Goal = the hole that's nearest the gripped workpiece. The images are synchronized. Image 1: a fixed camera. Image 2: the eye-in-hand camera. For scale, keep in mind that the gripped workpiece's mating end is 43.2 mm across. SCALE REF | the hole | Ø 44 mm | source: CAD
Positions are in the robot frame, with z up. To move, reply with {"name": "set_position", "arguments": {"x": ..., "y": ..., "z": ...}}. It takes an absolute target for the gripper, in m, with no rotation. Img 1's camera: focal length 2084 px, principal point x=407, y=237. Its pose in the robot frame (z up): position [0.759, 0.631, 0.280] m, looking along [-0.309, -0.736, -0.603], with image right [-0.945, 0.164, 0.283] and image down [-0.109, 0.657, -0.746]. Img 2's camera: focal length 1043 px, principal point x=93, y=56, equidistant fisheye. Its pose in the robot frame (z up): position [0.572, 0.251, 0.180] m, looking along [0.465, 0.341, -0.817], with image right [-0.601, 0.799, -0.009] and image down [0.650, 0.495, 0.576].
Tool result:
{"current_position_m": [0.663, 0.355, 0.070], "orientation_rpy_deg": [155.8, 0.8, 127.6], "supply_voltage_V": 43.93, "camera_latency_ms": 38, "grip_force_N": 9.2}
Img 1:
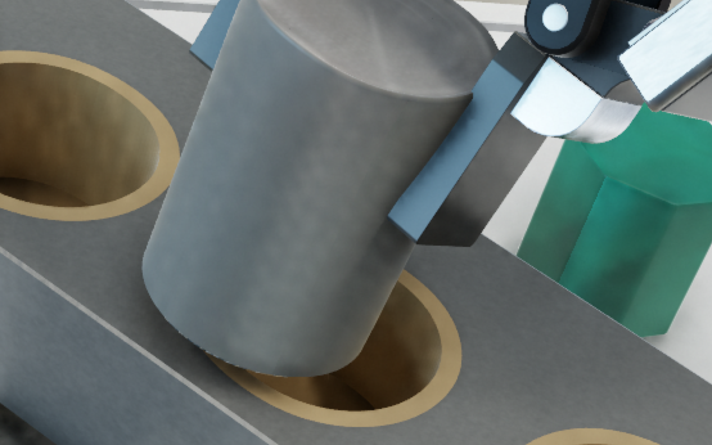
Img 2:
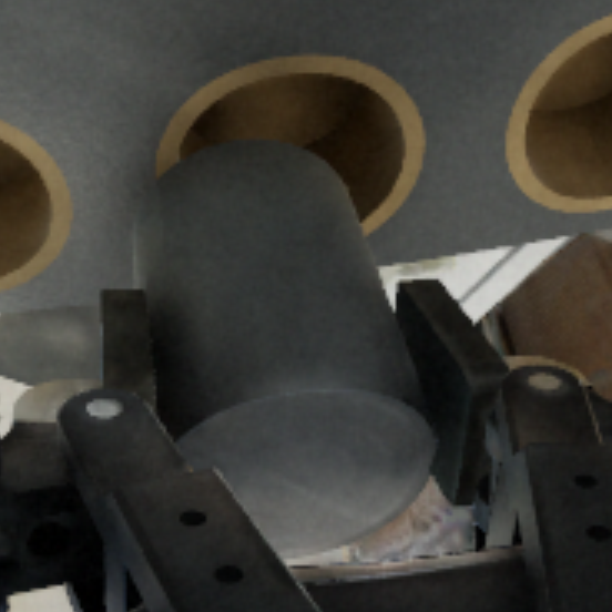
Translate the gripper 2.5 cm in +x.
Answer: {"name": "set_position", "arguments": {"x": 0.688, "y": 0.355, "z": 0.070}}
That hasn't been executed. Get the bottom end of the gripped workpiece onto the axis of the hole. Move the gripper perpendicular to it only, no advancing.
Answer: {"name": "set_position", "arguments": {"x": 0.648, "y": 0.355, "z": 0.070}}
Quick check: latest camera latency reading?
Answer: 38 ms
